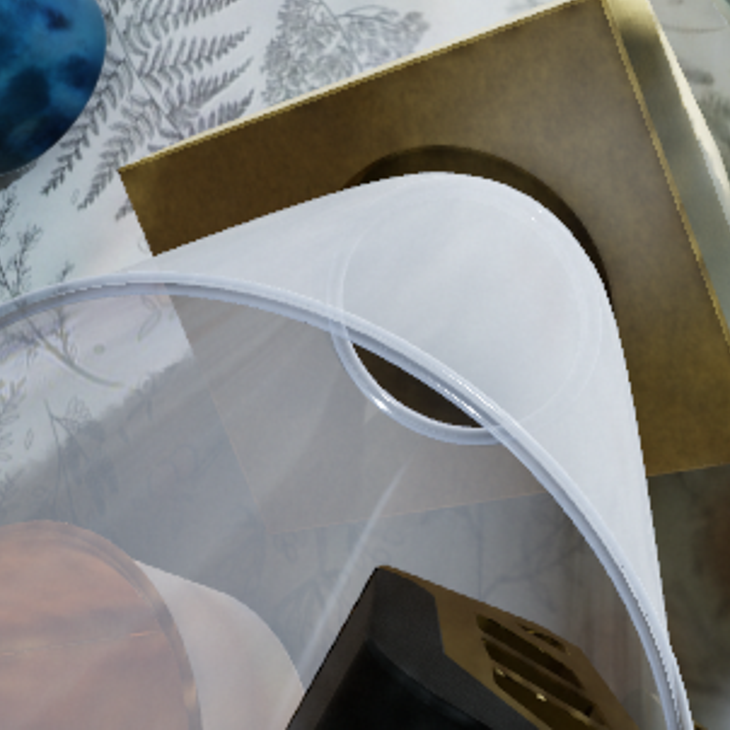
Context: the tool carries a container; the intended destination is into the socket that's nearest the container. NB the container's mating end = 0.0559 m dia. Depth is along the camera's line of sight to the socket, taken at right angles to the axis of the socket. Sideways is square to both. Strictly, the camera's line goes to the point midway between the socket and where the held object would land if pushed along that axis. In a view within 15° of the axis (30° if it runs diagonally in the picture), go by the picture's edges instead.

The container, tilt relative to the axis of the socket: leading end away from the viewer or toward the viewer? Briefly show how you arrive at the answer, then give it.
If it were straight, the container would be seen about 31° from end-on
It's seen about 26° from end-on
Its tail end leans 31 - 26 = 5° toward the viewer, so its leading end points away from the viewer
Answer: away
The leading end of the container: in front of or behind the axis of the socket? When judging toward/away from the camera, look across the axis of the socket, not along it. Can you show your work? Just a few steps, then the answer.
Leading end at (460, 310), socket at (454, 299)
Gap along the axis ≈ 8.5 mm
Pushed straight in, it lands at (476, 291)
Its miss has a component of 20.6 px toward the viewer
Scale that way ≈ 4.75 px/mm
Offset = 20.6 / 4.75 = 4.3 mm
Answer: in front
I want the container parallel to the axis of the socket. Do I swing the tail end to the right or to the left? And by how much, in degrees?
left, 4°
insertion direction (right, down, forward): [0.37, -0.22, 0.90]
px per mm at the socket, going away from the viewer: 4.7
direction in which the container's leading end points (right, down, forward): [0.27, -0.19, 0.94]
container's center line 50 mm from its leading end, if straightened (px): (335, 461)
